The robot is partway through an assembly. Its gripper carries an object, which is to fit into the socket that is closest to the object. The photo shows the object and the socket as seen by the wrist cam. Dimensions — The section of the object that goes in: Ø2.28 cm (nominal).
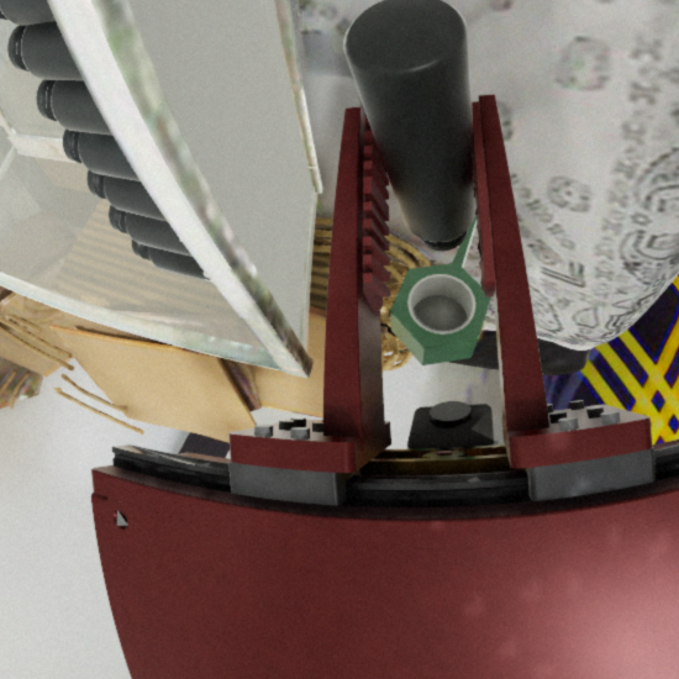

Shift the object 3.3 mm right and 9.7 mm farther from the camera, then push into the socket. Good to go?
No. That move goes the wrong way. Swing the object's tail end 8 deg right and 12 deg farther from the camera, pivoting on its leading end. Shift the object 3.3 mm right and 9.7 mm closer to the camera. Then push it straight in.
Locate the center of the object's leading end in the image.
[443, 229]
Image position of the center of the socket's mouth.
[441, 303]
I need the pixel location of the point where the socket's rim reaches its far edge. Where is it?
[445, 276]
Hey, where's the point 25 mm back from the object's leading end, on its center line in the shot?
[435, 193]
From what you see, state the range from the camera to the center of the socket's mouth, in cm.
18.2 cm
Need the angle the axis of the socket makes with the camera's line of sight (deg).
27
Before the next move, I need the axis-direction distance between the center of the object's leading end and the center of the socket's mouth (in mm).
34.9
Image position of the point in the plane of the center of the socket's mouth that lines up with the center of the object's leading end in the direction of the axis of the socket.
[436, 280]
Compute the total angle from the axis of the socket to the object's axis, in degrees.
15
